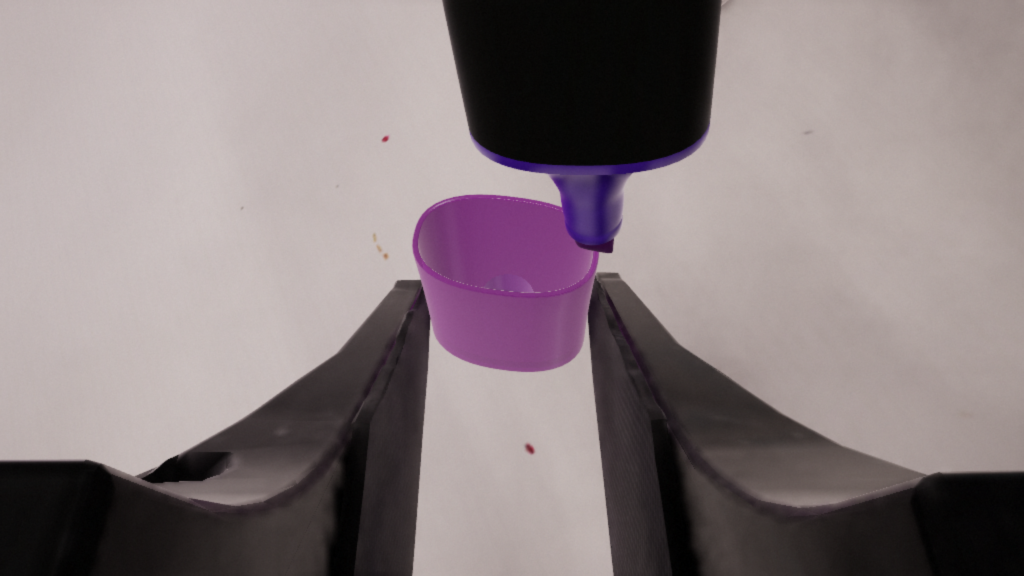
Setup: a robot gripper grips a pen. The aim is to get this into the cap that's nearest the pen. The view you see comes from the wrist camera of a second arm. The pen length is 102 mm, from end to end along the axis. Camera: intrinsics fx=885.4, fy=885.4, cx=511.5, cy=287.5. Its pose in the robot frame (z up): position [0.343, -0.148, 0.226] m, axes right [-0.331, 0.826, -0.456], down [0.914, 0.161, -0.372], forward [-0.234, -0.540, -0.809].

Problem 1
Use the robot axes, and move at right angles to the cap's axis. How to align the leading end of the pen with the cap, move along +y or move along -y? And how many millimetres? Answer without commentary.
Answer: 12 mm -y
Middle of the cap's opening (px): (505, 243)
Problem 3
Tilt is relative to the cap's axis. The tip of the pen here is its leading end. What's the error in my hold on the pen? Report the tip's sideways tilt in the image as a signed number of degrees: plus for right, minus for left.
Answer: 6°
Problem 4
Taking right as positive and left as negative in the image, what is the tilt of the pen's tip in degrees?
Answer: 6°
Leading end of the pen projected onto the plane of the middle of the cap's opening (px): (595, 259)
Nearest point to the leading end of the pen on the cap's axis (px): (505, 235)
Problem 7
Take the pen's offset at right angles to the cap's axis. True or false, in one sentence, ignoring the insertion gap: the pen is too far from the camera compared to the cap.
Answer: False, it is not too far from the camera.
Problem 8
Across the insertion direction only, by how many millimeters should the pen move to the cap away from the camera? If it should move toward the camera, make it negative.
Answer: +2 mm
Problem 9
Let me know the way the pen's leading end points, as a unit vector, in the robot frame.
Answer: [0.27, -0.27, -0.93]
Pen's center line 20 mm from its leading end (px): (590, 154)
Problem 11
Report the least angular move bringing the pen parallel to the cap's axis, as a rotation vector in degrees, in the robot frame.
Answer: [-8, 4, -3]
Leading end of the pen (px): (596, 250)
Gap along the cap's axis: 3 mm
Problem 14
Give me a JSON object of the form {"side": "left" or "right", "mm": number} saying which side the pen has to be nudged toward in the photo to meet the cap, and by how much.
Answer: {"side": "left", "mm": 13}
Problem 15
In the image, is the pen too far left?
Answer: No
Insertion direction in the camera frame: [0.01, 0.45, 0.89]
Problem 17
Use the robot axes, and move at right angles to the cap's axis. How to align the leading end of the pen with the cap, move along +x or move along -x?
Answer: +x
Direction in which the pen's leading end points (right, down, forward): [0.11, 0.55, 0.83]
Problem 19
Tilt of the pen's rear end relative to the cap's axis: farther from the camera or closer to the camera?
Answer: Farther
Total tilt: 9 deg
